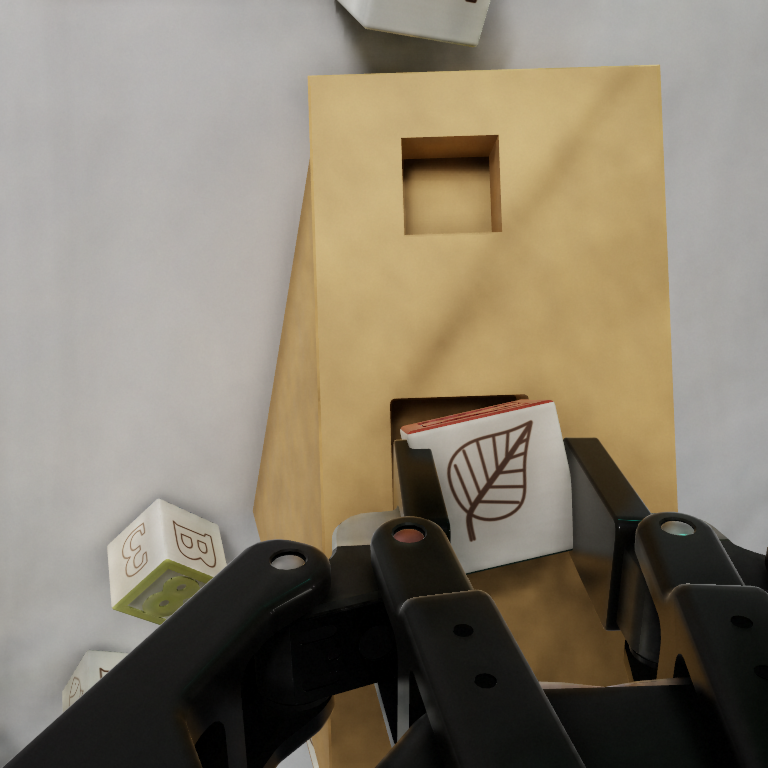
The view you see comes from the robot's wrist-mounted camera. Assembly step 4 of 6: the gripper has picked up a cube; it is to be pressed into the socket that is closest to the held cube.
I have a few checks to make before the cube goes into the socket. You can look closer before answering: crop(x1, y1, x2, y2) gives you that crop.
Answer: crop(280, 310, 610, 640)
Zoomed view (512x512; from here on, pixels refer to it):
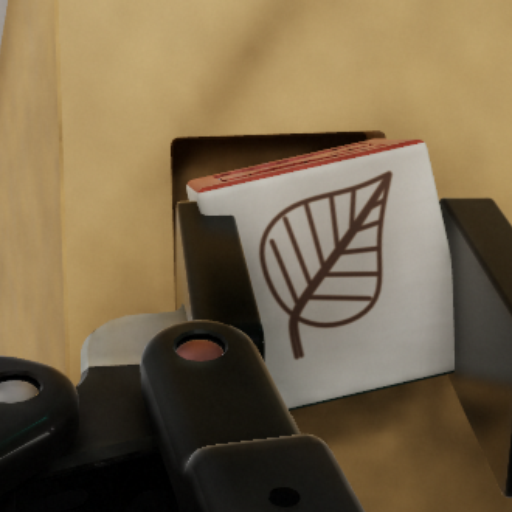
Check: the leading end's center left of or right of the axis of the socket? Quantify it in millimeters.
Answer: 3 mm right
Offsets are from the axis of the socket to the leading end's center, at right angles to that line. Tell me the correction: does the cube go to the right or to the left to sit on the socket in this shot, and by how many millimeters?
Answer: To the left, 3 millimeters
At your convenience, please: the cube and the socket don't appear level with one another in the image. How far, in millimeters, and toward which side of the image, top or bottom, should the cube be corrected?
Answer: Toward the top, 2 mm
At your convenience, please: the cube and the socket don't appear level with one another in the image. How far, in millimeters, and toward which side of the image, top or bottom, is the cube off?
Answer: Toward the bottom, 2 mm
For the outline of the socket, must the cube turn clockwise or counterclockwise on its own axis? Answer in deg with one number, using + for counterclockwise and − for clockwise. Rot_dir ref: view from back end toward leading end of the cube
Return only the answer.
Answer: -11
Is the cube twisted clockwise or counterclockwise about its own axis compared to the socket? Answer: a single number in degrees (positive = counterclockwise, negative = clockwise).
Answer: 11
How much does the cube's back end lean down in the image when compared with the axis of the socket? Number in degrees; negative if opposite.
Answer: 0
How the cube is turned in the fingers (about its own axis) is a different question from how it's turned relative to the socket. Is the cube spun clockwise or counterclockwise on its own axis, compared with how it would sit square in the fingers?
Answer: counterclockwise
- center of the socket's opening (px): [281, 241]
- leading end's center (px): [304, 257]
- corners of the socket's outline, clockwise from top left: [169, 137], [385, 130], [393, 346], [176, 353]
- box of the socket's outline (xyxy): [169, 130, 393, 353]
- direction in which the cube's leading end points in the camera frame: [-0.03, 0.01, 1.00]
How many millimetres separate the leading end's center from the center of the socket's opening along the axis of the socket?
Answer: Unclear from nearly end-on: roughly 0 to 11 mm. A side view would help.
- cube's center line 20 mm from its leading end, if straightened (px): [321, 270]
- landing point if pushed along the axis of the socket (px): [300, 254]
